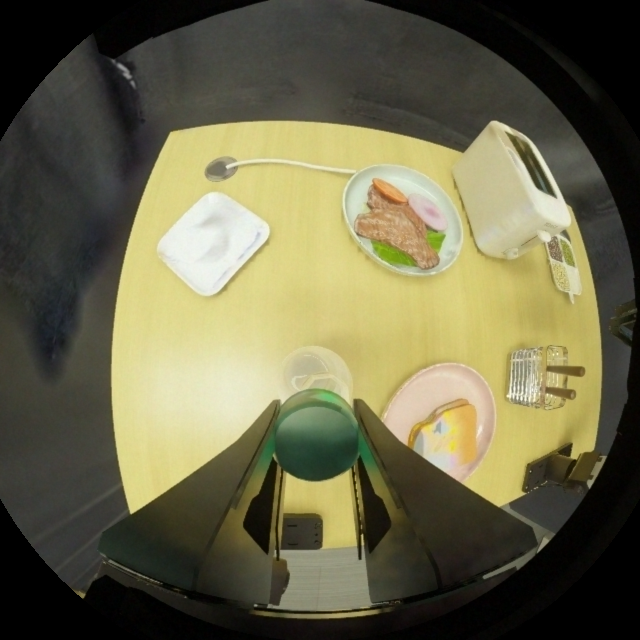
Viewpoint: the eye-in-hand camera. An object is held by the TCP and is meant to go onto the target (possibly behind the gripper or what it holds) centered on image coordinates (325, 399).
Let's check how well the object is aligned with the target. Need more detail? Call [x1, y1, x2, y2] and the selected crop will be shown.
[230, 360, 390, 520]
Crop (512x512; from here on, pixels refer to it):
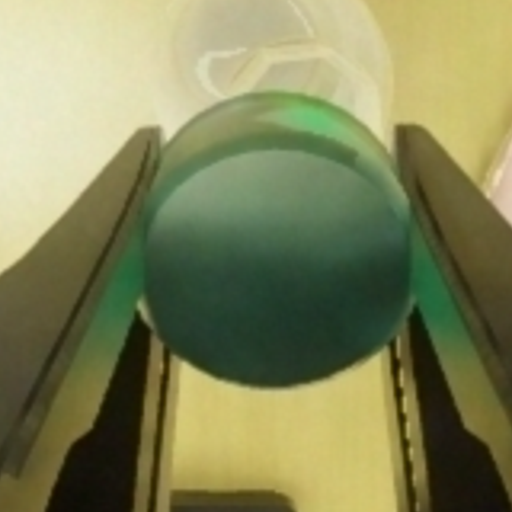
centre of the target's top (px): (306, 124)
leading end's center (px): (274, 216)
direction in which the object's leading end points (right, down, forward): [-0.03, 0.08, 1.00]
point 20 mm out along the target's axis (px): (324, 148)
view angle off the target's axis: 11°
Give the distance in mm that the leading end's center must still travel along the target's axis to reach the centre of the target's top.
Can't tell exactly when looking along the axis: roughly 16 to 29 mm. A side view would settle it.
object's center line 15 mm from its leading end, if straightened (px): (285, 253)
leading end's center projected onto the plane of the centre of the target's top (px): (260, 171)
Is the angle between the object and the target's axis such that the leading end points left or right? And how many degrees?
right, 4°
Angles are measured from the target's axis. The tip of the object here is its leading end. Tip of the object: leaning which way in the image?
Right
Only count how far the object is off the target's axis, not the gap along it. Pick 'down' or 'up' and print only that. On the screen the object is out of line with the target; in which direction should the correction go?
up
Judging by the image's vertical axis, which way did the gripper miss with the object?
Down
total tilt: 6°
